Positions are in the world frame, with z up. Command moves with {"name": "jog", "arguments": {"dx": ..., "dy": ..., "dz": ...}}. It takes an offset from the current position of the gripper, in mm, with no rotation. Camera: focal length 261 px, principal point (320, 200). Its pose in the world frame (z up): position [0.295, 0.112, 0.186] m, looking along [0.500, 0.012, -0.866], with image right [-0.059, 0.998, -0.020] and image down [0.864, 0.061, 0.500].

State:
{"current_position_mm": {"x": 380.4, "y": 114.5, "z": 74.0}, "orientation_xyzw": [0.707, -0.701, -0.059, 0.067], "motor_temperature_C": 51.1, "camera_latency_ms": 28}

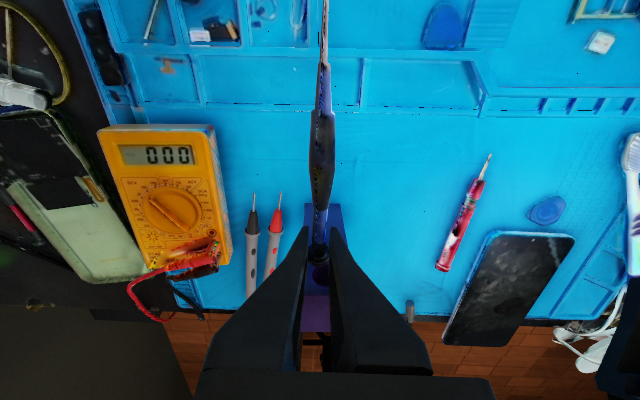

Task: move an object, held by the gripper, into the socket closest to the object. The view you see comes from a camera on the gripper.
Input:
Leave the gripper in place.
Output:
{"name": "jog", "arguments": {"dx": 0.0, "dy": 0.0, "dz": 0.0}}

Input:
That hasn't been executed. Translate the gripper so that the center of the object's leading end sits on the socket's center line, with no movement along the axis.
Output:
{"name": "jog", "arguments": {"dx": -0.1, "dy": 5.0, "dz": 1.7}}

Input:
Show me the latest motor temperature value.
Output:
51.1 C
